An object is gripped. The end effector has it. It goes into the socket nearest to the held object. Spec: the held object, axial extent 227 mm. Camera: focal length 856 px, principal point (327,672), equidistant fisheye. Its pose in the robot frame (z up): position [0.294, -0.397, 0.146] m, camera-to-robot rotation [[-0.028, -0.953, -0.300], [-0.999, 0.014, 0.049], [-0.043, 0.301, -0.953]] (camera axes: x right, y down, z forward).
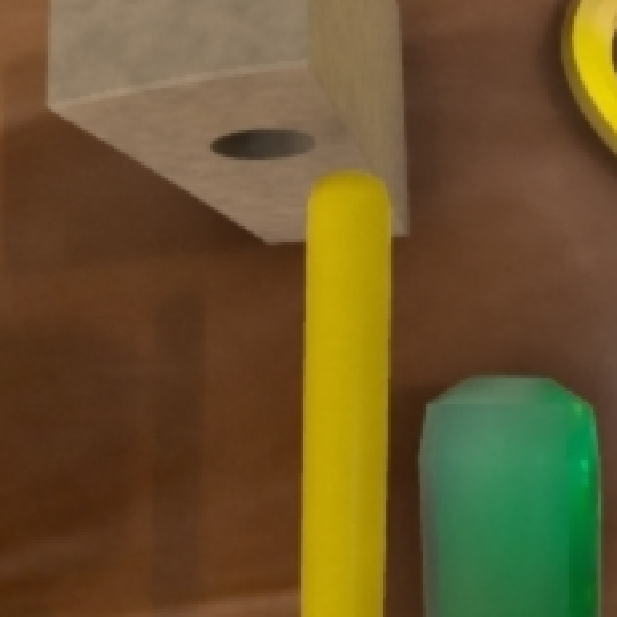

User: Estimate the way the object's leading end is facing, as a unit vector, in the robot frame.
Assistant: [1.00, -0.06, -0.07]

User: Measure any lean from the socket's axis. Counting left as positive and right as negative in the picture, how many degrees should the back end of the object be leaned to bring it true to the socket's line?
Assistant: -3°

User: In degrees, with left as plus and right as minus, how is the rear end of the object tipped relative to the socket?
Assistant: +3°

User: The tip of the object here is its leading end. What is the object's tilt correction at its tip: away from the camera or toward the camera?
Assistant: The tip needs 4° toward the camera.

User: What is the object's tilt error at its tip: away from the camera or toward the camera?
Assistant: The tip is off by 4° away from the camera.

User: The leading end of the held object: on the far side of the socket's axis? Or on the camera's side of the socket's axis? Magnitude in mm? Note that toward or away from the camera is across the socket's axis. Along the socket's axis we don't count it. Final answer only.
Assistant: 6.5 mm to the camera's side

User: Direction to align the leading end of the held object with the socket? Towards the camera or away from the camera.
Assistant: Away

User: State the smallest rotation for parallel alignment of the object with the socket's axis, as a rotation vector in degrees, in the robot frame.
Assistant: [0, -4, 3]
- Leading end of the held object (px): (350,176)
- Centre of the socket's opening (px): (263,145)
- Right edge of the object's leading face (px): (387,178)
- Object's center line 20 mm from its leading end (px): (344,372)
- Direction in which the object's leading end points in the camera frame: [0.03, -0.97, -0.24]
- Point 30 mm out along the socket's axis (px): (271,418)
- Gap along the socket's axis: 5.8 mm
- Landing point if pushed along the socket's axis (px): (348,123)
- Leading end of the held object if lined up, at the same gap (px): (264,195)
